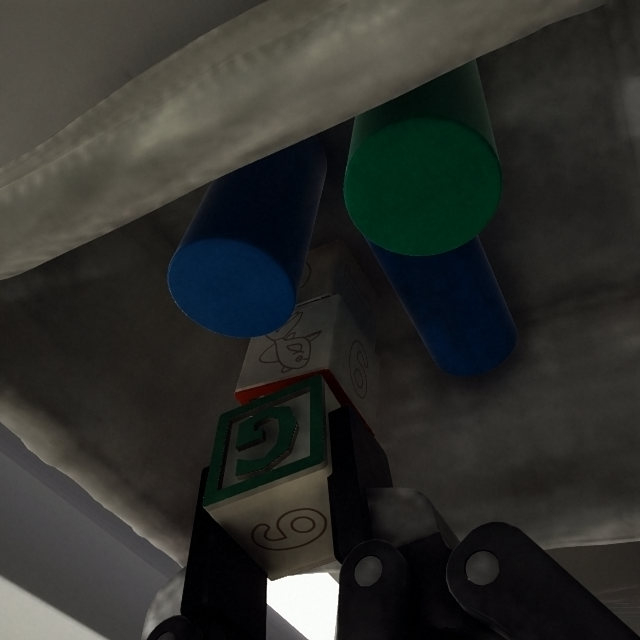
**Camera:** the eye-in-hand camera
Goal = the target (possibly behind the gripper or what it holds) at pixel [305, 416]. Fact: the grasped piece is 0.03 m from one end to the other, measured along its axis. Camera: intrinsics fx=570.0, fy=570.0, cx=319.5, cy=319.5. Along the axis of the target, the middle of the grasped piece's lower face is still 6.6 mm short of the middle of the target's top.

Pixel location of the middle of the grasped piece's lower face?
(296, 432)

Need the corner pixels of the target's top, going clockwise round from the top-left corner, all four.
(231, 394), (328, 369), (376, 438), (286, 456)

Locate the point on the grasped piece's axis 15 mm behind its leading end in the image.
(296, 476)

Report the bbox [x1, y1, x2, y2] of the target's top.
[231, 369, 376, 456]

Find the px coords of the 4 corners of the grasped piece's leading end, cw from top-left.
(219, 414), (321, 372), (370, 450), (275, 485)

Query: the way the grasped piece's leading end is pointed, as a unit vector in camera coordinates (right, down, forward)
[-0.02, -0.52, 0.85]

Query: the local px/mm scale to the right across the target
3.7

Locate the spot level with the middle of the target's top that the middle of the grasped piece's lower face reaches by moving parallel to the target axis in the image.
(300, 413)

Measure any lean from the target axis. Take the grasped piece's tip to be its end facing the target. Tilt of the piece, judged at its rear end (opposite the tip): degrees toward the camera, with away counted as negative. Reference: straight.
12°

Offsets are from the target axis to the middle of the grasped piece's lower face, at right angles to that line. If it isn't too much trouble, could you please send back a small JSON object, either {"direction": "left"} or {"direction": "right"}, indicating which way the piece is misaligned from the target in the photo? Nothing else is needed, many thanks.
{"direction": "left"}

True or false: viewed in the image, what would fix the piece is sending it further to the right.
True

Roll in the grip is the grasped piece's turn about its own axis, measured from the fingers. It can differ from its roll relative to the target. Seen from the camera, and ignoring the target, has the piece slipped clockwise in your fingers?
Yes

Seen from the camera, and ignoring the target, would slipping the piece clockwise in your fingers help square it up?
No

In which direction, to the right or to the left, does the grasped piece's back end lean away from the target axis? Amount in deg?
7° right

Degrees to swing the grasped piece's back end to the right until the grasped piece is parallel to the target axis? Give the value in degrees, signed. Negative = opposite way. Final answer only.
-7

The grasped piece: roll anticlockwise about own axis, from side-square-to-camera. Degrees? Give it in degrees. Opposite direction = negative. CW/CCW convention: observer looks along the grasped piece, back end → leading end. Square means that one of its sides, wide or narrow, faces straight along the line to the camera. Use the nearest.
29

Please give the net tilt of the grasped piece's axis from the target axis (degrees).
14
